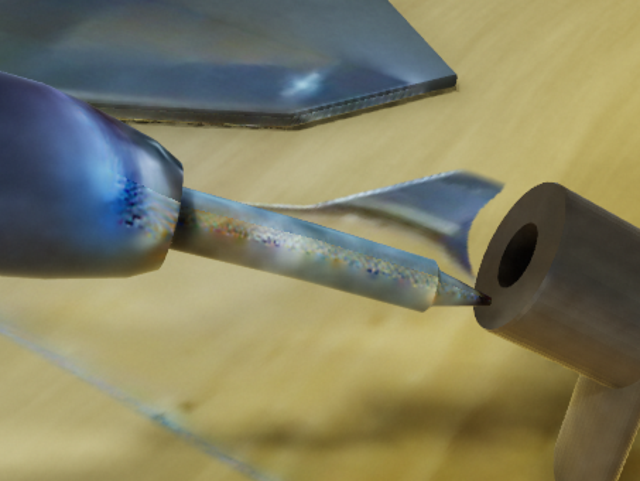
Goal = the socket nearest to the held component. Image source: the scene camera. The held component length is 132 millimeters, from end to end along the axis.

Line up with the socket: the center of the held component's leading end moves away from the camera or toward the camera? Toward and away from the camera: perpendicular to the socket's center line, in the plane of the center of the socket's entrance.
away
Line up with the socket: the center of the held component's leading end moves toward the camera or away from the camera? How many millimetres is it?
5 mm away
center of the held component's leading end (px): (491, 301)
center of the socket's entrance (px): (517, 255)
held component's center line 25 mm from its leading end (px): (301, 258)
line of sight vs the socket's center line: 66 degrees
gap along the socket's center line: 2 mm
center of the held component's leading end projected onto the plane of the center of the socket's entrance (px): (507, 309)
